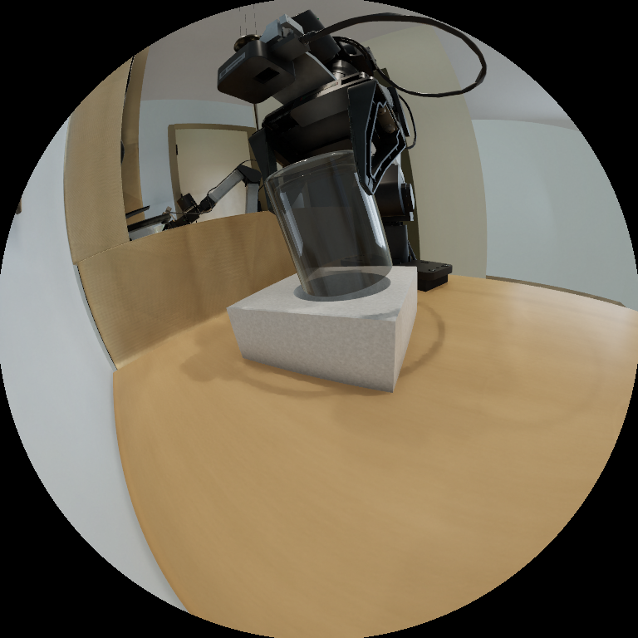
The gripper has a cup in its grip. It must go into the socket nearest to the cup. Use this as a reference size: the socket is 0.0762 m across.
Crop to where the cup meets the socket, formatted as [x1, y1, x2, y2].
[220, 150, 450, 380]
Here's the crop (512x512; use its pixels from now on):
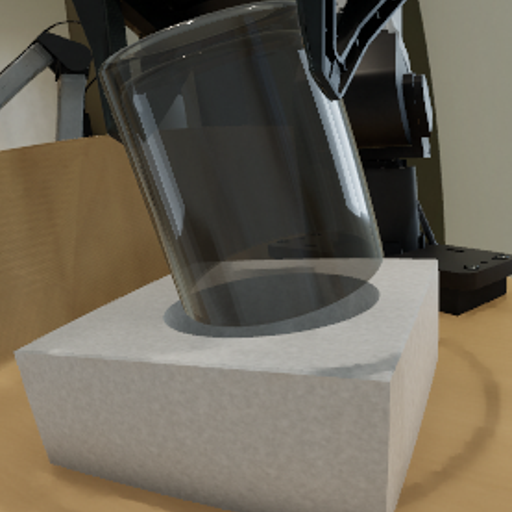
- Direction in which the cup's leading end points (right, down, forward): [0.32, 0.79, 0.53]
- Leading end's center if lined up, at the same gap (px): (267, 273)
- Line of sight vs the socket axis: 74.6°
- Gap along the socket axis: 9 mm
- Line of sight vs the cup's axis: 67.5°

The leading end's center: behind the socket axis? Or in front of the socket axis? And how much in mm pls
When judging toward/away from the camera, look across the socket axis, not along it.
Hard to tell from this view: somewhere between 4 mm in front and 7 mm behind. A closer look or another angle would help.
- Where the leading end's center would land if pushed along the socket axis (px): (283, 296)
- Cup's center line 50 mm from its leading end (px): (236, 132)
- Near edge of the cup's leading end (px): (291, 318)

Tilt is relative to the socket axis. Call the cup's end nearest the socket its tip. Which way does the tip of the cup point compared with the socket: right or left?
Right

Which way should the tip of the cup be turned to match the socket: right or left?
Left
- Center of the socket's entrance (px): (270, 299)

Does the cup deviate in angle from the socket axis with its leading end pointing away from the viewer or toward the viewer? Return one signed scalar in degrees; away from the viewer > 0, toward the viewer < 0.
+10.3

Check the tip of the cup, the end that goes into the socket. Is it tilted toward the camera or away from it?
Away from it
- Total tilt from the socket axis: 13.9°
